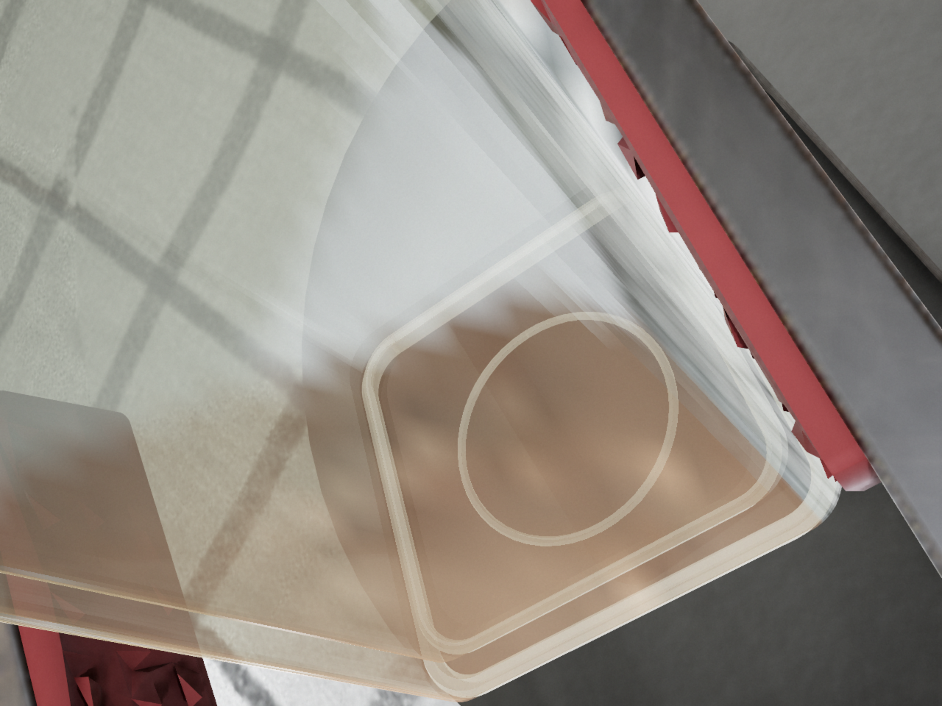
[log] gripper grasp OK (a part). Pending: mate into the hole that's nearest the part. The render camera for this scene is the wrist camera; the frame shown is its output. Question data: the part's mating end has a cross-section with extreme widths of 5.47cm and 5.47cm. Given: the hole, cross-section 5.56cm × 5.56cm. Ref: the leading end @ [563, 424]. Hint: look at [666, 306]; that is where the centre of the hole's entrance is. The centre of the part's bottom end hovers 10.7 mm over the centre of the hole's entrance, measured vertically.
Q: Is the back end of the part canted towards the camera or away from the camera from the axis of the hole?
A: away
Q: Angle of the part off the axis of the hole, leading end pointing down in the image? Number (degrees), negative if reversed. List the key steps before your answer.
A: Leading end at [563, 424]
50 mm back along its center line: [289, 227]
If it were straight, that would be at [299, 389]
The difference has a component of 149.6 px up in the image
At about 11.83 px/mm, that's 149.6 / 11.83 = 12.6 mm
Its back end leans asin(12.6 / 50) = 15° that way, so its leading end points down in the image
Answer: 15
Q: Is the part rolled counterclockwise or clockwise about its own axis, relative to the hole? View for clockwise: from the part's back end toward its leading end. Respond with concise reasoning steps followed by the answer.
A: Across its leading end, its midline runs from [398, 522] to [753, 312]
Matched to the hole, that would run from [403, 539] to [742, 296]
So it's rolled about 6° clockwise
Answer: clockwise
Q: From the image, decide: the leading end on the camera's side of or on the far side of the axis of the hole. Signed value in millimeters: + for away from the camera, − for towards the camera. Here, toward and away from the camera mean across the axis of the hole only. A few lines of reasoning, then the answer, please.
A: Leading end at [563, 424], hole at [666, 306]
Gap along the axis ≈ 10.7 mm
Pushed straight in, it lands at [597, 429]
Its miss has a component of 31.0 px away from the camera
Scale that way ≈ 7.01 px/mm
Offset = 31.0 / 7.01 = 4.4 mm
Answer: 4.4
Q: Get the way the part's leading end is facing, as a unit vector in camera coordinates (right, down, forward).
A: [0.55, 0.40, 0.73]
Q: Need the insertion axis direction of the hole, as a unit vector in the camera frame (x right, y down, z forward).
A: [0.51, 0.12, 0.85]
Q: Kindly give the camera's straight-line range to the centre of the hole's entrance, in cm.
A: 12.9 cm
